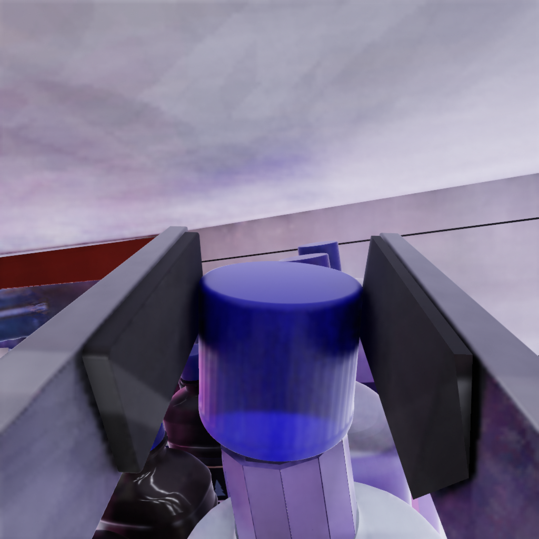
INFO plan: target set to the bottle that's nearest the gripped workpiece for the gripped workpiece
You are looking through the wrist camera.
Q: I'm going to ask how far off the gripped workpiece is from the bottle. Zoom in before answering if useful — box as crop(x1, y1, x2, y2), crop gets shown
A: crop(150, 229, 460, 539)
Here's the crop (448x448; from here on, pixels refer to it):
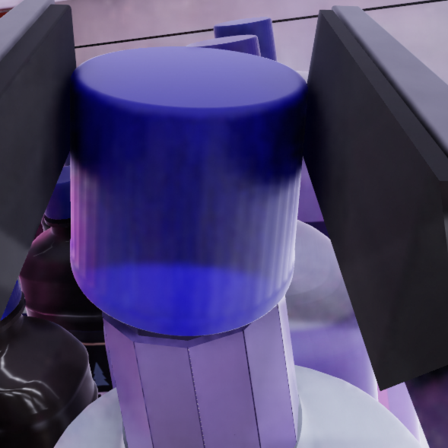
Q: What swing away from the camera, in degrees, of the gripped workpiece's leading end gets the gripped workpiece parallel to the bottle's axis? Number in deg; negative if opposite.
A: -6
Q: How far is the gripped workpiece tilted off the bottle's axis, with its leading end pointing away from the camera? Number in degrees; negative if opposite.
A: 6
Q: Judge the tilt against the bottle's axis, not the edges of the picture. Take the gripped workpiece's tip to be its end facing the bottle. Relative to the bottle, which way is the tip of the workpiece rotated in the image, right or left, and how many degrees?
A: Left, 10 degrees
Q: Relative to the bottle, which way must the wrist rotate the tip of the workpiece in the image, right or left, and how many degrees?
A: Right, 10 degrees
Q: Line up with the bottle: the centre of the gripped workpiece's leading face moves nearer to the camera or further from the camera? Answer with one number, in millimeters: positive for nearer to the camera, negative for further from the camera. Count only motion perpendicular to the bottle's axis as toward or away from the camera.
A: -0.1
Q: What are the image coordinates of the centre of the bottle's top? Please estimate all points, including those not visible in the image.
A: [188, 276]
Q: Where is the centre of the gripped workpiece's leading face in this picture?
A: [181, 246]
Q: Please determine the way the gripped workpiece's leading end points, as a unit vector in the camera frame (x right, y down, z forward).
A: [-0.03, 0.97, 0.24]
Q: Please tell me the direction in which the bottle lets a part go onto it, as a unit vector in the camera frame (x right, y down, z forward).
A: [0.15, 0.98, 0.14]
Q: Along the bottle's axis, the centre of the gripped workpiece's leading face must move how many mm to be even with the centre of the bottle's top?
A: 6.2 mm
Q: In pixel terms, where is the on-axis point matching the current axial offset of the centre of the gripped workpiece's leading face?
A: [183, 245]
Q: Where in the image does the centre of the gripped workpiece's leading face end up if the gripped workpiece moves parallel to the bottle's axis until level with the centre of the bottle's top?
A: [186, 277]
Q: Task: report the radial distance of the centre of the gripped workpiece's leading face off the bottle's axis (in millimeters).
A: 0.4
